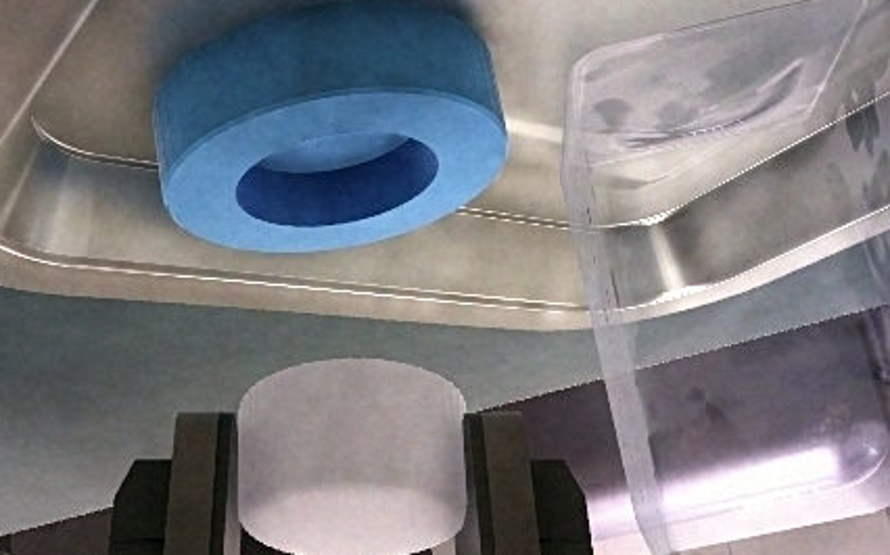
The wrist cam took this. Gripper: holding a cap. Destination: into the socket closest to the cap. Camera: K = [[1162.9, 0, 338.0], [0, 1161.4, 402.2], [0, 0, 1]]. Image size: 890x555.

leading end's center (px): (352, 410)
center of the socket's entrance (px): (337, 183)
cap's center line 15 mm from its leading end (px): (353, 519)
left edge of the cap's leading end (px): (240, 415)
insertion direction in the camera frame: [-0.15, -0.96, 0.25]
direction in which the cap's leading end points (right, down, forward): [-0.01, -0.90, 0.44]
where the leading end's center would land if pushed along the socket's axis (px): (309, 149)
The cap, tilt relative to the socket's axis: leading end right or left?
right
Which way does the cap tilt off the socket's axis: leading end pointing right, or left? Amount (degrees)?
right, 8°
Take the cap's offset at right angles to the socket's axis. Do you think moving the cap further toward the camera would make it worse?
Yes
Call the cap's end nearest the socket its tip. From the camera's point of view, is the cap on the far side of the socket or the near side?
The near side
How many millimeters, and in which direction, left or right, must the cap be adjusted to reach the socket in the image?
3.1 mm, right
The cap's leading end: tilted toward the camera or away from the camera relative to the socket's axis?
away
